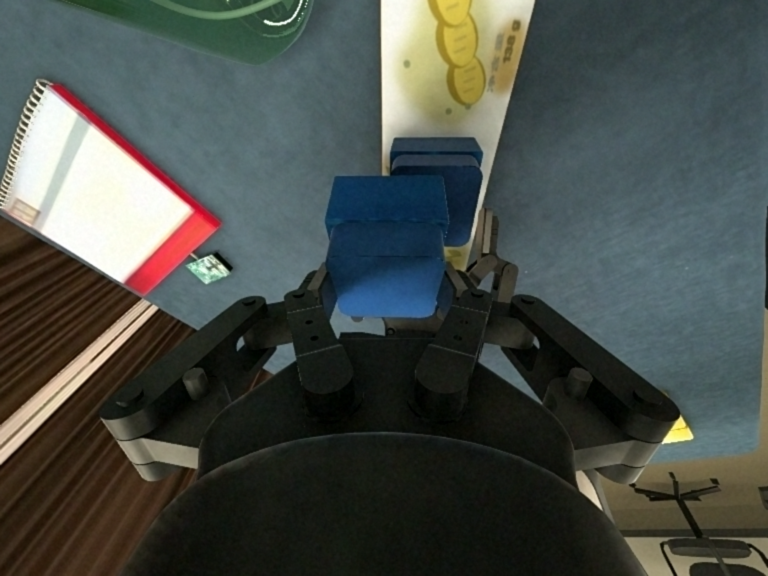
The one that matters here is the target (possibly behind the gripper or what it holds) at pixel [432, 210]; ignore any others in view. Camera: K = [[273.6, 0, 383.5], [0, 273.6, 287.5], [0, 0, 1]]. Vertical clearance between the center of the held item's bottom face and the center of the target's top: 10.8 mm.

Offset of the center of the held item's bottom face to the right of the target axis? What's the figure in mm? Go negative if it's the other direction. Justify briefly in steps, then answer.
Leading end at (388, 218), target at (432, 210)
Gap along the axis ≈ 10.8 mm
Pushed straight on, it lands at (390, 211)
Its miss has a component of 42.2 px to the left
Scale that way ≈ 1.44 px/mm
Offset = 42.2 / 1.44 = 29.3 mm
Answer: -29.3
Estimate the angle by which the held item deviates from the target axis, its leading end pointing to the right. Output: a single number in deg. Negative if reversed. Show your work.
Leading end at (388, 218)
50 mm back along its center line: (386, 277)
If it were straight, that would be at (380, 261)
The difference has a component of 5.8 px to the right
At about 1.79 px/mm, that's 5.8 / 1.79 = 3.2 mm
Its rear end leans asin(3.2 / 50) = 4° that way, so its leading end points to the left
Answer: -4
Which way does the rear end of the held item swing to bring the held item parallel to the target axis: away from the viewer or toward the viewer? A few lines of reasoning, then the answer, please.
Leading end at (388, 218)
50 mm back along its center line: (386, 277)
If it were straight, that would be at (380, 261)
The difference has a component of 17.5 px away from the viewer
At about 1.43 px/mm, that's 17.5 / 1.43 = 12.2 mm
Its rear end leans asin(12.2 / 50) = 14° that way, so its leading end points toward the viewer
Answer: Toward
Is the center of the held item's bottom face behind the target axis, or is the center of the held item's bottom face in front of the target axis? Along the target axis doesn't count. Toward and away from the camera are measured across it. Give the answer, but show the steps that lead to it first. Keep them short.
Leading end at (388, 218), target at (432, 210)
Gap along the axis ≈ 10.8 mm
Pushed straight on, it lands at (390, 211)
Its miss has a component of 2.9 px away from the viewer
Scale that way ≈ 1.34 px/mm
Offset = 2.9 / 1.34 = 2.2 mm
Answer: Behind
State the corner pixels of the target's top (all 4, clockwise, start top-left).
(389, 164), (486, 165), (468, 247), (390, 245)
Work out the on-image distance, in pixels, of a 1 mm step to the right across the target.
1.5
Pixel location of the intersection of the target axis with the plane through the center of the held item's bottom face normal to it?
(432, 217)
